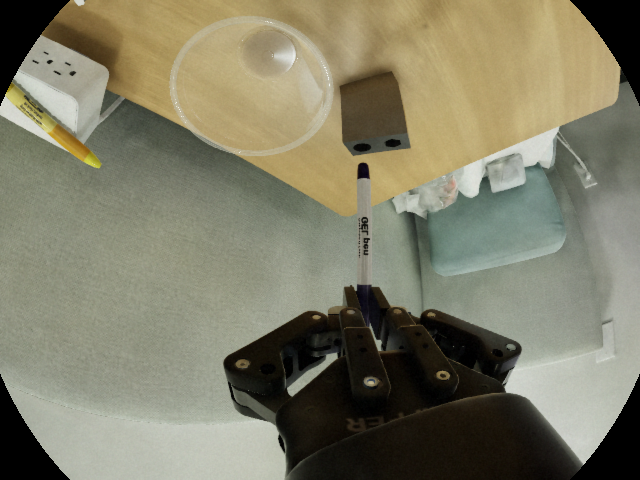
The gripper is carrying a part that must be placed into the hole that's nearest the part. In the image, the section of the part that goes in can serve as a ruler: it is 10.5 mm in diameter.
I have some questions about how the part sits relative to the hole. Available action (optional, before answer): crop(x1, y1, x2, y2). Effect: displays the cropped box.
crop(320, 130, 420, 230)
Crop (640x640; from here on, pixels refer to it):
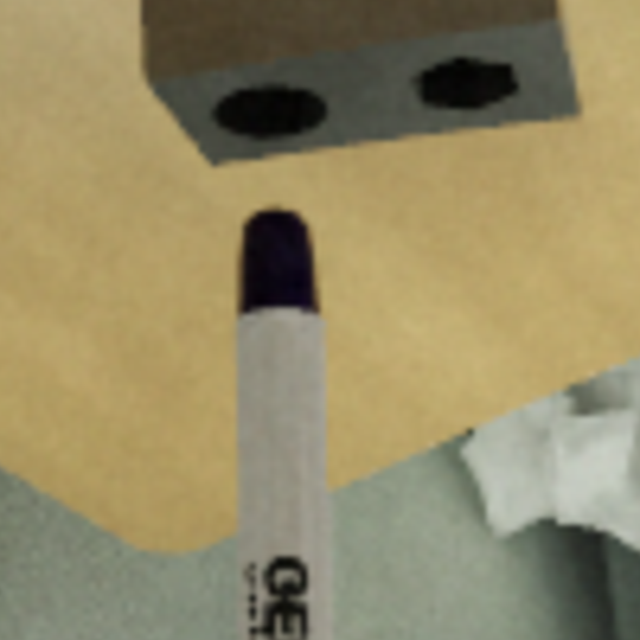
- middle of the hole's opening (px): (270, 112)
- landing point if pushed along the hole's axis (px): (269, 124)
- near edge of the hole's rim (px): (268, 85)
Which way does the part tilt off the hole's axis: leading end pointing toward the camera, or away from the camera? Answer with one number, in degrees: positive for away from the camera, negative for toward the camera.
0
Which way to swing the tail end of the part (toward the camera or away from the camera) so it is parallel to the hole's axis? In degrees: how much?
0 degrees
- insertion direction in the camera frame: [0.01, -0.99, 0.10]
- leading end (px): (274, 213)
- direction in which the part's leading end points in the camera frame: [0.02, -0.99, 0.11]
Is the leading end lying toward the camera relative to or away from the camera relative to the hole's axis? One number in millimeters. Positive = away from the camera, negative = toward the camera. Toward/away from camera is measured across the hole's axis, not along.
3.0
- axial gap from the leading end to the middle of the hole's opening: 12.2 mm
